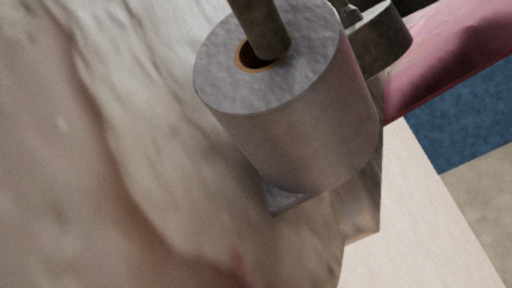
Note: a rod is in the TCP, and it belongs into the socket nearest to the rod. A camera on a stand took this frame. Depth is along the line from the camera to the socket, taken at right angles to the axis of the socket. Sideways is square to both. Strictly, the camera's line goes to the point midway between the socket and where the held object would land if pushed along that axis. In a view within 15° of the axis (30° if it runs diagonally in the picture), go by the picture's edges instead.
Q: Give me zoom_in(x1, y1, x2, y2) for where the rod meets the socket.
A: zoom_in(170, 0, 330, 160)
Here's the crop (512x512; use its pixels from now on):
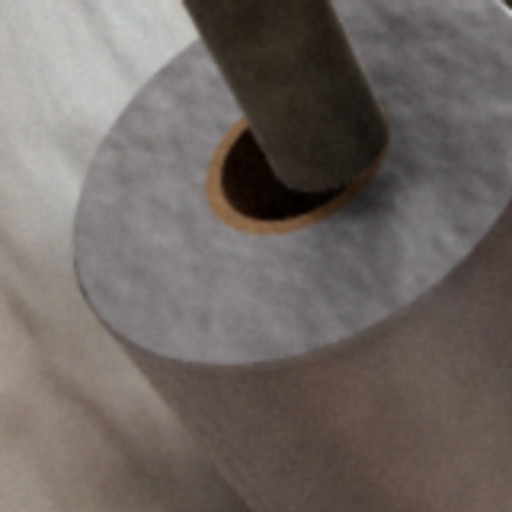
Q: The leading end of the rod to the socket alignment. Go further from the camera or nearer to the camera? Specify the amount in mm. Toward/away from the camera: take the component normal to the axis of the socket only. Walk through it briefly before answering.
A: Leading end at [333, 150], socket at [296, 155]
Gap along the axis ≈ 3.6 mm
Pushed straight in, it lands at [348, 177]
Its miss has a component of 45.3 px nearer to the camera
Scale that way ≈ 7.39 px/mm
Offset = 45.3 / 7.39 = 6.1 mm
=> 6.1 mm further
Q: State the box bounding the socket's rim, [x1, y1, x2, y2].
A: [221, 92, 374, 221]
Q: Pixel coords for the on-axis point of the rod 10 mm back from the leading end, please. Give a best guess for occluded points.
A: [290, 66]
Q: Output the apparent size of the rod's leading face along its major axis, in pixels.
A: 124
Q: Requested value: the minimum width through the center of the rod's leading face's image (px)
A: 77
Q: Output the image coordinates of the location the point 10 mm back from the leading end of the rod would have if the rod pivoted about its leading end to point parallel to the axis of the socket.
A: [288, 71]
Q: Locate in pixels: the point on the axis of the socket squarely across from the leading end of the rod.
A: [280, 129]
